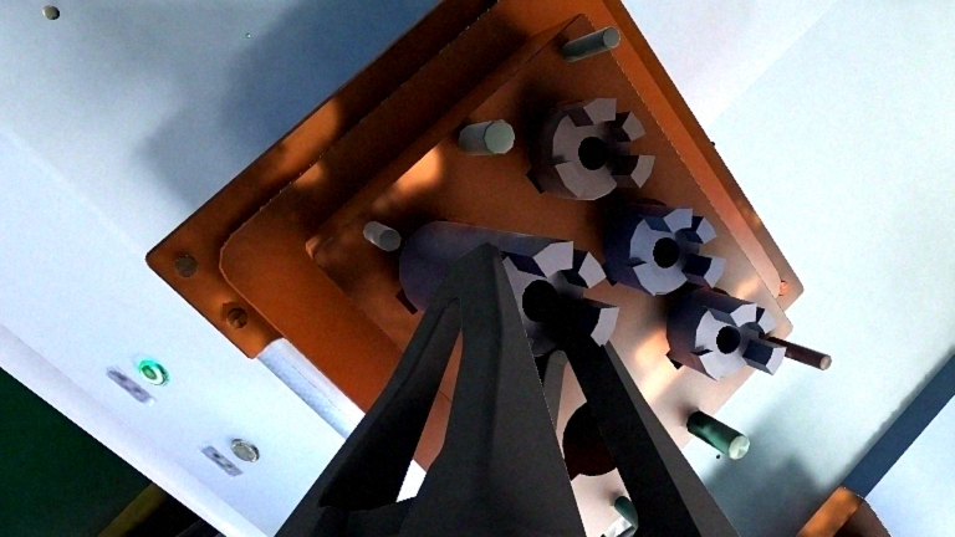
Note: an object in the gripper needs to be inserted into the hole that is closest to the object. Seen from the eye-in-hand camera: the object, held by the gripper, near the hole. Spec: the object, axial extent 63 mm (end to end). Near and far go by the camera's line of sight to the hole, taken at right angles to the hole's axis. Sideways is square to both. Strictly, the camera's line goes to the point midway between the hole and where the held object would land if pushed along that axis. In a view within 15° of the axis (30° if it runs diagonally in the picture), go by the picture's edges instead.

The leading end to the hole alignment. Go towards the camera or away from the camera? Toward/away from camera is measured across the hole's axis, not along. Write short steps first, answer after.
Leading end at (440, 268), hole at (443, 268)
Gap along the axis ≈ 5.2 mm
Pushed straight in, it lands at (436, 265)
Its miss has a component of 8.1 px towards the camera
Scale that way ≈ 3.1 px/mm
Offset = 8.1 / 3.1 = 2.6 mm
Answer: away
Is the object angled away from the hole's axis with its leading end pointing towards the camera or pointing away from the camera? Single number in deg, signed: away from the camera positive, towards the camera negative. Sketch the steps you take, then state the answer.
If it were straight, the object would be seen about 18° from end-on
It's seen about 27° from end-on
Its rear end leans 27 - 18 = 9° away from the camera, so its leading end points towards the camera
Answer: -9
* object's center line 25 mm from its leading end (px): (481, 281)
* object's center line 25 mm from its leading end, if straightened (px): (466, 282)
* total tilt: 10 degrees
